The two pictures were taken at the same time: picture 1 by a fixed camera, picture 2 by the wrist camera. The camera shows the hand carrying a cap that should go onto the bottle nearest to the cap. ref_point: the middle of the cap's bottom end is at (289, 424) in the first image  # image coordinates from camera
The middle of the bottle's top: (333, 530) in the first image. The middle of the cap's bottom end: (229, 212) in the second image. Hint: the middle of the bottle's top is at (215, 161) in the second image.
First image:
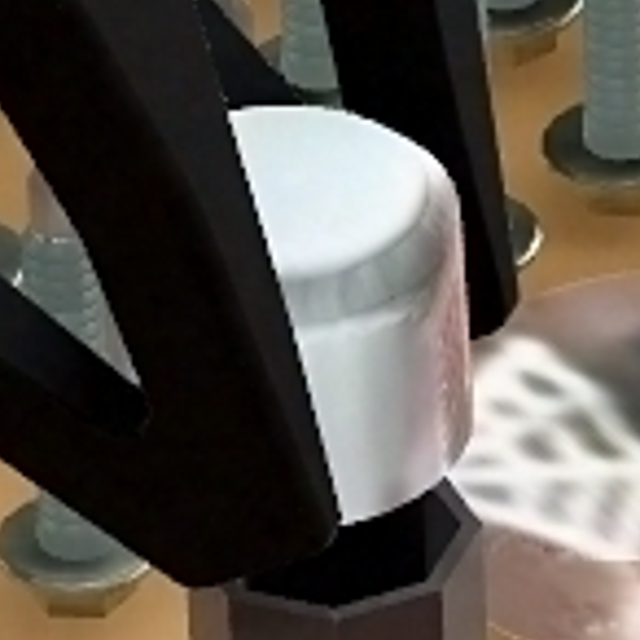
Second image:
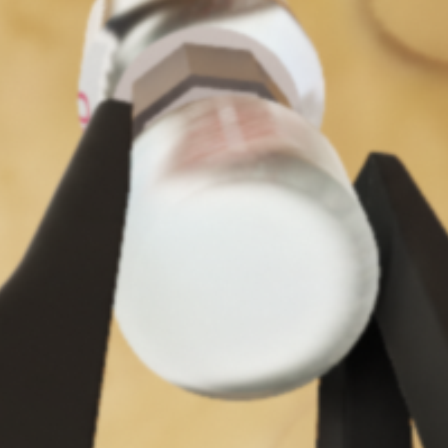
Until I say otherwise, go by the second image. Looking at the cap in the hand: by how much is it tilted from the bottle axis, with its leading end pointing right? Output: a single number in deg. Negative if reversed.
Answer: 0
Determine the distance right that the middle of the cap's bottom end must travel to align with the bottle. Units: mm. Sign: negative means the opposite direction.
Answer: 0
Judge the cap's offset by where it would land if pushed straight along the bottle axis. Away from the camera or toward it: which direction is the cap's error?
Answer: Away from the camera.
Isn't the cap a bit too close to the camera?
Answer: No
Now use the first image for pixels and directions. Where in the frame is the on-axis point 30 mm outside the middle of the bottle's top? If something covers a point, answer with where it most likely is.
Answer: (316, 191)
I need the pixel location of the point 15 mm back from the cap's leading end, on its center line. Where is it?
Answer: (281, 255)
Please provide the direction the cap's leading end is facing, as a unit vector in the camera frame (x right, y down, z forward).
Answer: [0.02, 0.81, 0.59]
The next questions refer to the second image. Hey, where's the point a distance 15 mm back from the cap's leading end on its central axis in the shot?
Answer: (242, 265)
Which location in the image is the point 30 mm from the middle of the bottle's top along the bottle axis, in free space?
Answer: (236, 261)
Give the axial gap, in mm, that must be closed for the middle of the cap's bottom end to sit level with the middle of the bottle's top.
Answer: 10 mm
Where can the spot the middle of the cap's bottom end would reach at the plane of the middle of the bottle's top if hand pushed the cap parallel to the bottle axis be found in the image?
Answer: (222, 182)
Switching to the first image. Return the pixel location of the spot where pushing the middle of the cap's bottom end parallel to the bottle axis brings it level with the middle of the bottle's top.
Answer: (295, 533)
